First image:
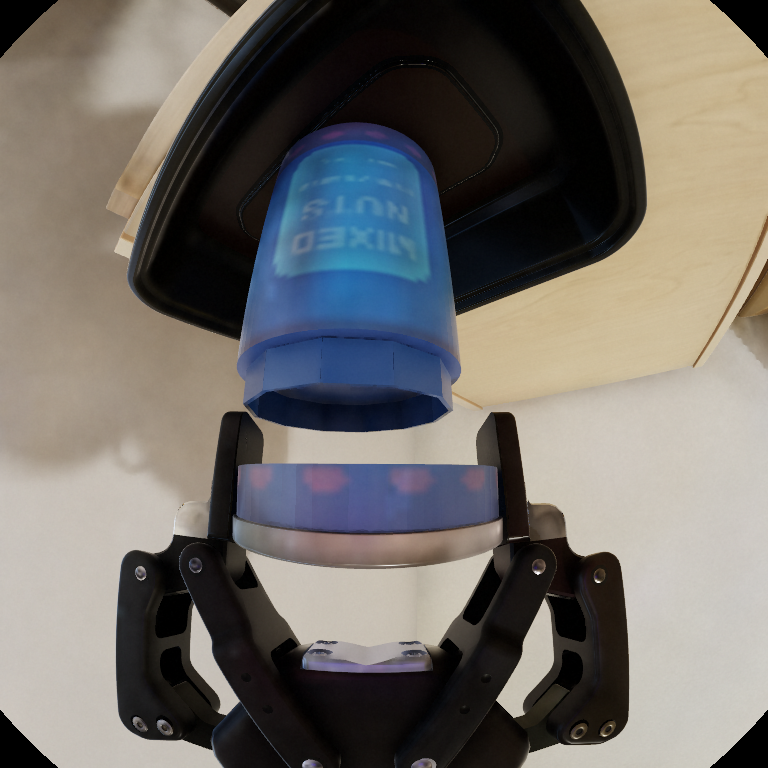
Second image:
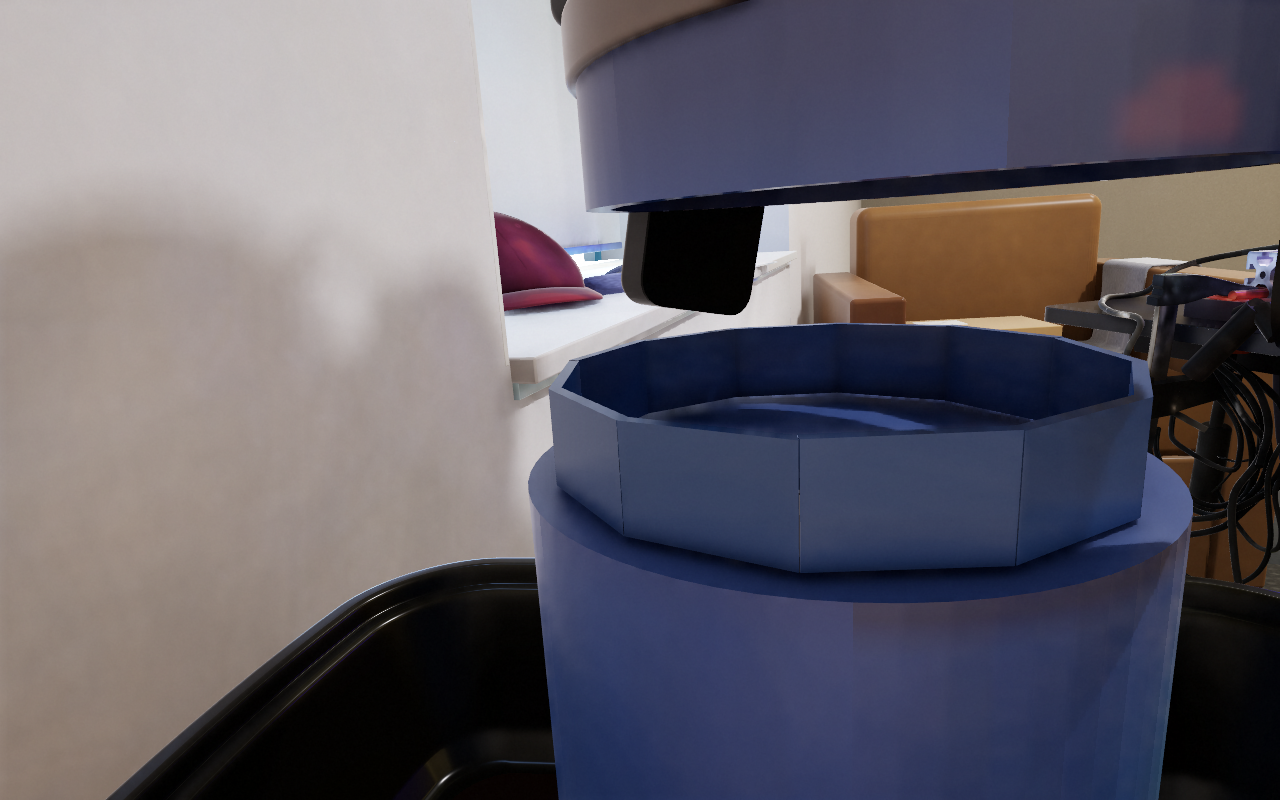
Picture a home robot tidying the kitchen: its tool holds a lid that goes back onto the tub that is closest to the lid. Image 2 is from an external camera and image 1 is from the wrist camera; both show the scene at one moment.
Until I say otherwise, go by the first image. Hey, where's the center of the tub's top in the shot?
[348, 415]

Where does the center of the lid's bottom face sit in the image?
[367, 473]

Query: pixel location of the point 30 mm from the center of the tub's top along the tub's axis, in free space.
[347, 510]

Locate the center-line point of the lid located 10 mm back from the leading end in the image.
[367, 507]

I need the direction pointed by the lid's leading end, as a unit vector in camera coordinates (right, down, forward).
[0.00, -0.95, 0.30]

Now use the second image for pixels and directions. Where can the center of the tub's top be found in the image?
[824, 359]

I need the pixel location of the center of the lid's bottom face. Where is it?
[910, 191]

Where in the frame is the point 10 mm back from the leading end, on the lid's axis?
[911, 96]

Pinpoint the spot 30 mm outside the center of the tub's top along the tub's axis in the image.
[823, 92]

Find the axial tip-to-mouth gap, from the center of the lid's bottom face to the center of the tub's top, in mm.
18.8

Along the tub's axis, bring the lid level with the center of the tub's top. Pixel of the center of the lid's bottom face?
[906, 355]

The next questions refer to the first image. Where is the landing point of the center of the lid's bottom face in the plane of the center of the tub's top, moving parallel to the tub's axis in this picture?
[367, 410]

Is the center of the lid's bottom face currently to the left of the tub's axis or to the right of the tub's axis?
Right

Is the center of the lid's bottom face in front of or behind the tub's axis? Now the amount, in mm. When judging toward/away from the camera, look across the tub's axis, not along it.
7.5 mm in front

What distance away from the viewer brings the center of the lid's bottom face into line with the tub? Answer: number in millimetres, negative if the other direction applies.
7.5

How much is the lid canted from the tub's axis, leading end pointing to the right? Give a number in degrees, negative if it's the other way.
1
